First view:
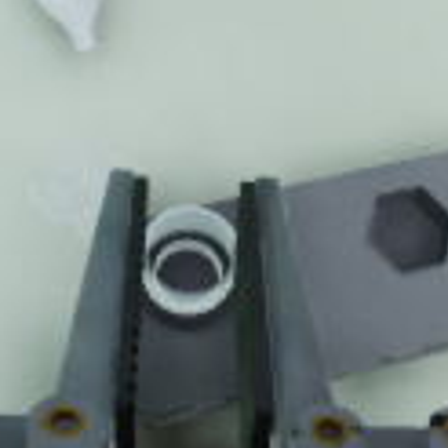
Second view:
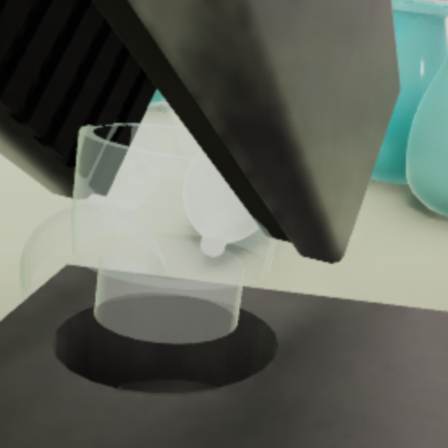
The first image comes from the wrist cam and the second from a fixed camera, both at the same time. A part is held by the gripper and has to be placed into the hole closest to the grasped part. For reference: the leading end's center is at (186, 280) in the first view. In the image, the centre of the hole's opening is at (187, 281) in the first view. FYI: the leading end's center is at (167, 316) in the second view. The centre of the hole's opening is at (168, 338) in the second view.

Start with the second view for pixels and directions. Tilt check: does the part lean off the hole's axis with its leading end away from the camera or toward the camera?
Toward
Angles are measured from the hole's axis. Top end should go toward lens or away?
toward
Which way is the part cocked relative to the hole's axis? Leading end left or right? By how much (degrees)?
Left, 3°
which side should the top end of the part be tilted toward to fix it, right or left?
left
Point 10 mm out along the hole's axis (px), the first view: (188, 270)
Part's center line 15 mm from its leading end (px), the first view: (189, 256)
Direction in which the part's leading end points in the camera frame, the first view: [-0.16, 0.28, 0.95]
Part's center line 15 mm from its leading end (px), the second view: (183, 171)
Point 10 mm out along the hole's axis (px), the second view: (173, 246)
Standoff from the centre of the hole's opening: 2.5 mm
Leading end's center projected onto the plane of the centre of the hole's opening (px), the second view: (166, 338)
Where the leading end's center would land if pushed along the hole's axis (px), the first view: (186, 282)
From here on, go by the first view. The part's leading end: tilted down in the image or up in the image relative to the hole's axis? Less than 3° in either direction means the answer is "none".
Down
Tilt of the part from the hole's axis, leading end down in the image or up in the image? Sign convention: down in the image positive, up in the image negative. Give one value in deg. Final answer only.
5
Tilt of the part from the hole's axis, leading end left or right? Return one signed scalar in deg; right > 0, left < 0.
-1
